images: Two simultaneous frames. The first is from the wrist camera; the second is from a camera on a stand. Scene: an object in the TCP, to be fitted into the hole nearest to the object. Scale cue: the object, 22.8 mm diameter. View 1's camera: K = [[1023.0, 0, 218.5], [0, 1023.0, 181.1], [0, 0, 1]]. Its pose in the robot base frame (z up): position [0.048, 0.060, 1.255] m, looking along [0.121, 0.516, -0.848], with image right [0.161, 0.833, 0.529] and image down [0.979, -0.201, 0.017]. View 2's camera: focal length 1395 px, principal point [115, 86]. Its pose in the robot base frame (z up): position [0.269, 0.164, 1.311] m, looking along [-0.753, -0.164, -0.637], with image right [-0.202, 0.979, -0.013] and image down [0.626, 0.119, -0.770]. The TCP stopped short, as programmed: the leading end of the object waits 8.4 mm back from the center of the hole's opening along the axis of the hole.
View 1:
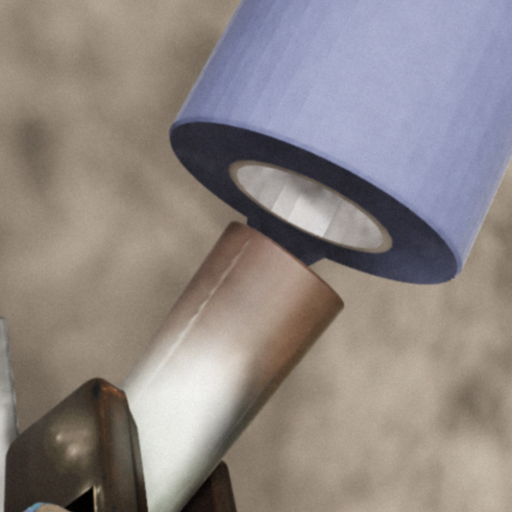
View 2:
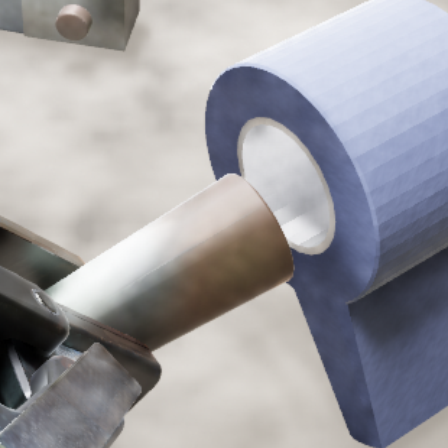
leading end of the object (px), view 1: [288, 262]
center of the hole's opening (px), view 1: [308, 208]
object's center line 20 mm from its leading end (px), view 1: [212, 364]
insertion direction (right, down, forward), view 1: [0.45, -0.85, 0.26]
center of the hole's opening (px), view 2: [284, 186]
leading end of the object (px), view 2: [260, 225]
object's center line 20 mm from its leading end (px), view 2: [170, 277]
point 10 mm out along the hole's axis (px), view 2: [243, 207]
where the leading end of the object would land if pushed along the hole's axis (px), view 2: [294, 207]
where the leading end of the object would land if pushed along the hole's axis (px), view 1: [310, 217]
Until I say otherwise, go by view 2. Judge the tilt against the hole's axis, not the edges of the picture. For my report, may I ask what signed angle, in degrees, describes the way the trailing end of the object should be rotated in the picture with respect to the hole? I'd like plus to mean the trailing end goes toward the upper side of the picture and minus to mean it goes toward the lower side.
+1.8°
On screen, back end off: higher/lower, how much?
Lower, 1.8°
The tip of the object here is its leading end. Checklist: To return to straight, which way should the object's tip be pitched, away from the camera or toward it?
The tip should be pitched 11.5° away from the camera.
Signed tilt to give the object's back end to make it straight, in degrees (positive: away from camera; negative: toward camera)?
-11.5°
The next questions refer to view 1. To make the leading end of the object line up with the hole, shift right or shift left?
left
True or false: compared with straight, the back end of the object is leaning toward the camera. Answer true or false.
false
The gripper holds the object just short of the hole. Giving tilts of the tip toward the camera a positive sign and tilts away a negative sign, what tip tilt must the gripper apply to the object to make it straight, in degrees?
-5.6°
